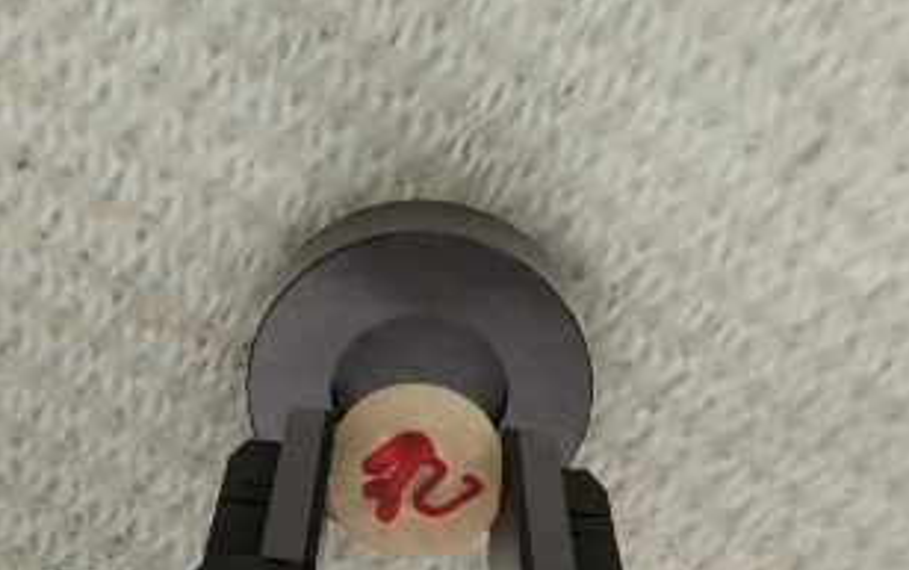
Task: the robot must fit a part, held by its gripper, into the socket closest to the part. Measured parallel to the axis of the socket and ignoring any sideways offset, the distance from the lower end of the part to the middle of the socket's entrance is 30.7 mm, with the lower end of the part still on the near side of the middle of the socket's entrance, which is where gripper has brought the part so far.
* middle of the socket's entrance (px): [419, 394]
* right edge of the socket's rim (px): [508, 397]
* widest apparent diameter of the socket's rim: 177 px
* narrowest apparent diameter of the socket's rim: 157 px
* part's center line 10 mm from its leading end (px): [414, 492]
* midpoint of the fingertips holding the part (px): [414, 501]
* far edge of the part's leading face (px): [414, 517]
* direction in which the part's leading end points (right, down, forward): [0.01, -0.47, 0.88]
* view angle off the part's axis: 36°
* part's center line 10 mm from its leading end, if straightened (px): [415, 486]
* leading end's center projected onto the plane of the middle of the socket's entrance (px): [418, 355]
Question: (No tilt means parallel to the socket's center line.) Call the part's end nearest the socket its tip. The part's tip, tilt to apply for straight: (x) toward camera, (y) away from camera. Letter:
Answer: y
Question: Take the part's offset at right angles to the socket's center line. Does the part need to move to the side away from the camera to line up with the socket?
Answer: Yes
